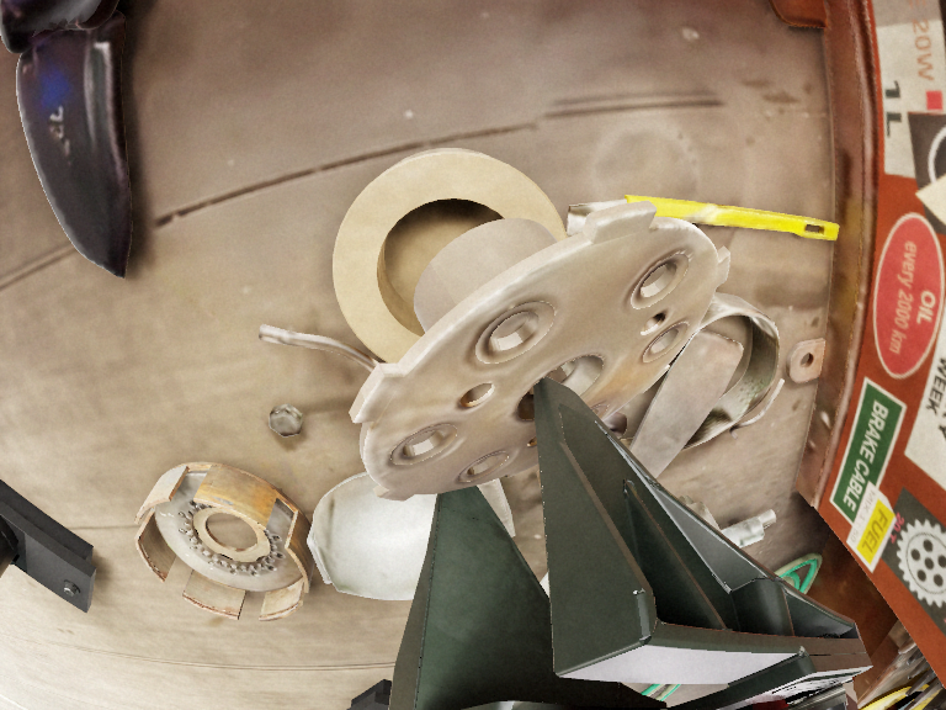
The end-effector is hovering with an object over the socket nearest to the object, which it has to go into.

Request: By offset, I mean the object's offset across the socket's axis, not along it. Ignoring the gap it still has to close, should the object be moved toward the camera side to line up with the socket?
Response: No

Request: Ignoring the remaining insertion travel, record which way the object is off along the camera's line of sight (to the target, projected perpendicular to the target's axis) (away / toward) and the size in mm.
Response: Toward, 2.0 mm

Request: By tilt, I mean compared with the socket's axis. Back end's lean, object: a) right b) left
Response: a

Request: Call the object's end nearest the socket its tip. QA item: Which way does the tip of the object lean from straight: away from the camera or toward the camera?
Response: The tip leans 34° toward the camera.

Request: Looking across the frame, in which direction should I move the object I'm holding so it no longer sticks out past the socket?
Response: To the left.

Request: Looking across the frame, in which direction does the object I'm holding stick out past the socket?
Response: To the right.

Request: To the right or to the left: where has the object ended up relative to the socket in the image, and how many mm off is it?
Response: To the right, 10.4 mm
